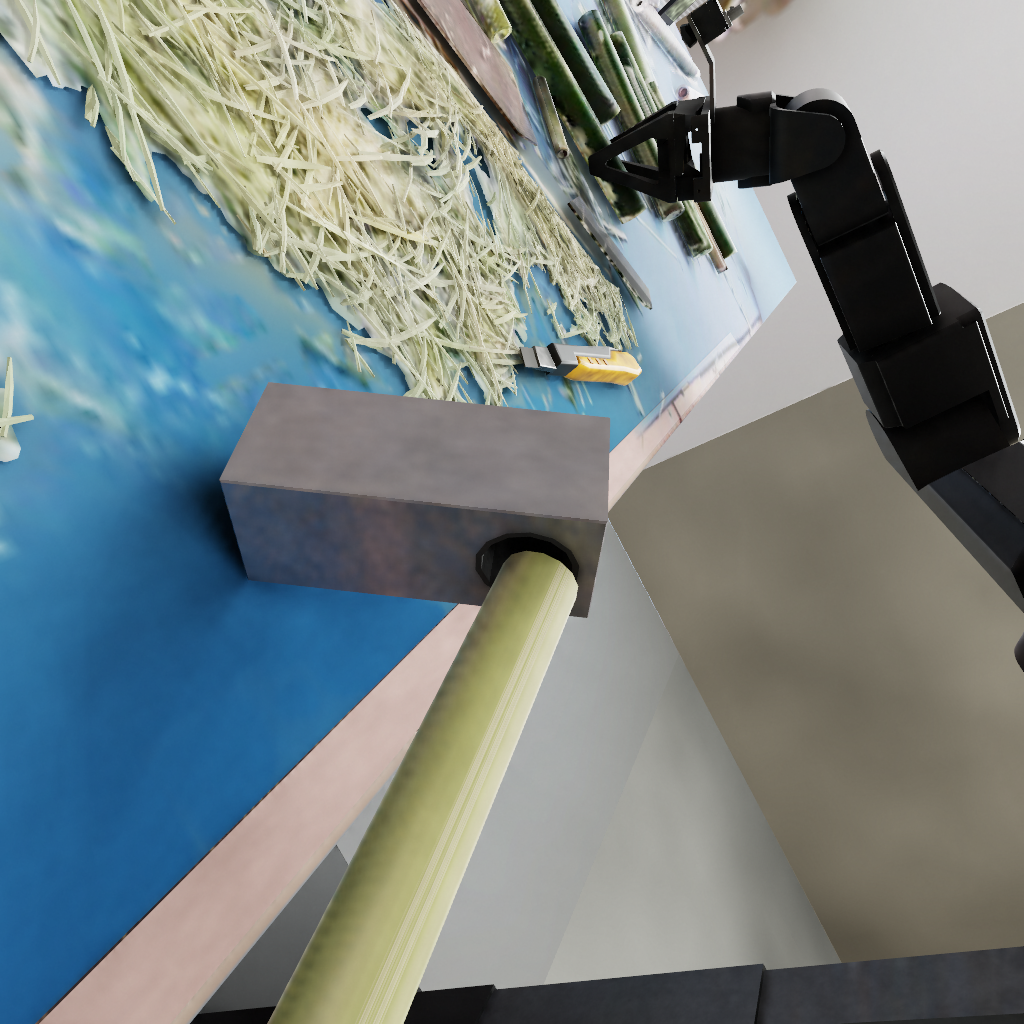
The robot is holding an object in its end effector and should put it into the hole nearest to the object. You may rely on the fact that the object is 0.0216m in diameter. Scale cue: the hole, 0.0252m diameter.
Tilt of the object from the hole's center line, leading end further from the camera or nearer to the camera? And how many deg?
2° further

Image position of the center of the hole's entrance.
(526, 567)

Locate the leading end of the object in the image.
(539, 580)

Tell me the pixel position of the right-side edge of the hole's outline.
(573, 572)

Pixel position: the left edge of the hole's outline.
(480, 562)

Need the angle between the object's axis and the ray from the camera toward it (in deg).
50

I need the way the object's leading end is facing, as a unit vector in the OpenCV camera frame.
[0.34, -0.64, 0.69]

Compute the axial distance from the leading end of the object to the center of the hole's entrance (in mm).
3.2

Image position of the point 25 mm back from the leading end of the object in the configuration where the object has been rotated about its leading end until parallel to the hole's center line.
(532, 658)

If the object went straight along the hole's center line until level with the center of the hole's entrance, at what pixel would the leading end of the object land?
(540, 571)
